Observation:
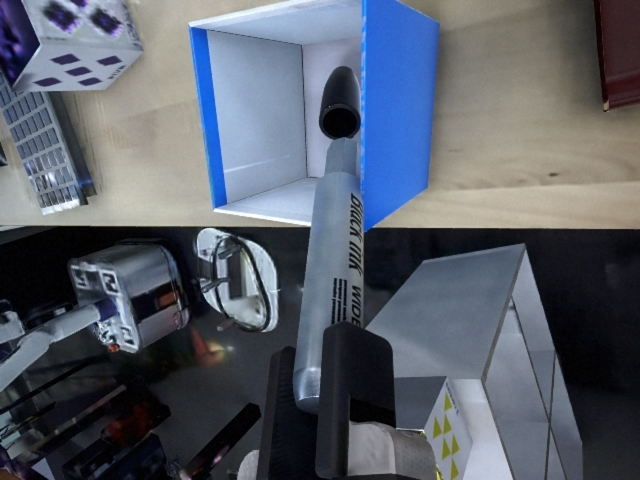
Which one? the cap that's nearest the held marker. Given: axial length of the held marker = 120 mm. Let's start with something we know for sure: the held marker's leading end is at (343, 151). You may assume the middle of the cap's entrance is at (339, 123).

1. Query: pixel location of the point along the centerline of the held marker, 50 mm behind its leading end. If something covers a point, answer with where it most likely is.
(339, 227)
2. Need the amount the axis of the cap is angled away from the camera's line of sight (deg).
33°
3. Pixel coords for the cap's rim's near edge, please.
(340, 107)
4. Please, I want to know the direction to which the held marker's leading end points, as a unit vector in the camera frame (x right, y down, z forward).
[0.08, -0.76, 0.64]
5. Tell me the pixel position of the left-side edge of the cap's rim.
(322, 122)
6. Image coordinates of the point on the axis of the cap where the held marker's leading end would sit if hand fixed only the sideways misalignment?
(337, 149)
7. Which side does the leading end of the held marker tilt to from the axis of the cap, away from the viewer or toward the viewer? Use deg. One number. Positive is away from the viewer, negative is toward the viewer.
0
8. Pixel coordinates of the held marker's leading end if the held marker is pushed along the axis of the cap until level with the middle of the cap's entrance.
(345, 124)
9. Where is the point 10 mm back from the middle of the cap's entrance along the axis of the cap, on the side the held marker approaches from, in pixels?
(339, 134)
